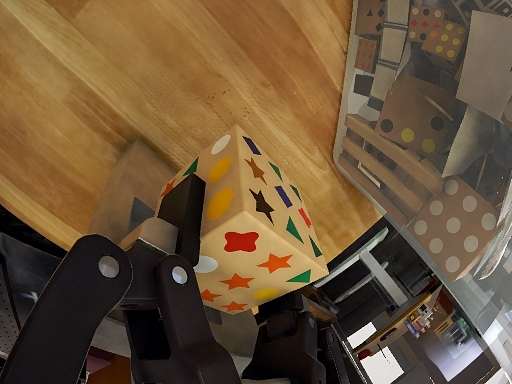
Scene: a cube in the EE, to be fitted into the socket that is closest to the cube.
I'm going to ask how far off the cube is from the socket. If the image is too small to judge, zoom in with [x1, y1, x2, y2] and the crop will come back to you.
[60, 60, 360, 360]
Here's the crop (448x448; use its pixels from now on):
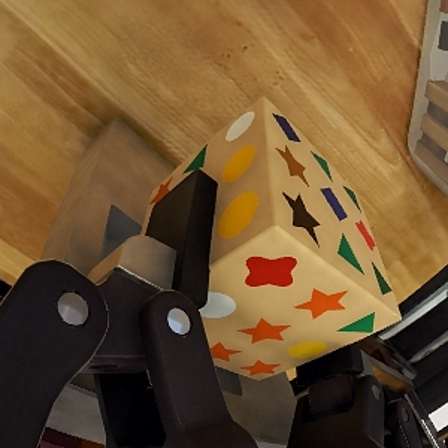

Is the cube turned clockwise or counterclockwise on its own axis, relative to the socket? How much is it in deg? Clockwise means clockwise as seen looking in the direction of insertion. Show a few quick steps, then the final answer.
Across its leading end, its midline runs from (134, 249) to (254, 316)
Matched to the socket, that would run from (134, 250) to (254, 315)
So it's rolled about 1° clockwise
Final answer: 1 degree clockwise

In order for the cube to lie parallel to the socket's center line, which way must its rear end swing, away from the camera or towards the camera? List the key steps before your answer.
If it were straight, the cube would be seen about 63° from end-on
It's seen about 49° from end-on
Its rear end leans 63 - 49 = 14° towards the camera, so its leading end points away from the camera
Final answer: away

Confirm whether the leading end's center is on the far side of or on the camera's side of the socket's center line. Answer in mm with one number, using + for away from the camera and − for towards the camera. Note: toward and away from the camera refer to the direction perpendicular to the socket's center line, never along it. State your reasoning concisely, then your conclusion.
Leading end at (200, 288), socket at (170, 299)
Gap along the axis ≈ 10.4 mm
Pushed straight in, it lands at (180, 302)
Its miss has a component of 5.8 px away from the camera
Scale that way ≈ 1.41 px/mm
Offset = 5.8 / 1.41 = 4.1 mm
Final answer: +4.1

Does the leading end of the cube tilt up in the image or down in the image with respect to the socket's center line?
up

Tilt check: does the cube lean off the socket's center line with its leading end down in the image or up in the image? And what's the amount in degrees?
4 degrees up

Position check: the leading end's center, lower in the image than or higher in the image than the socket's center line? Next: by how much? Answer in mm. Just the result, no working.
2.9 mm lower
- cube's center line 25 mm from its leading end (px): (250, 256)
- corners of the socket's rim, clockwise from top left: (111, 202), (216, 279), (244, 397), (90, 334)
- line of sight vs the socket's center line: 58 degrees
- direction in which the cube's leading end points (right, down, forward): [-0.78, 0.53, 0.34]
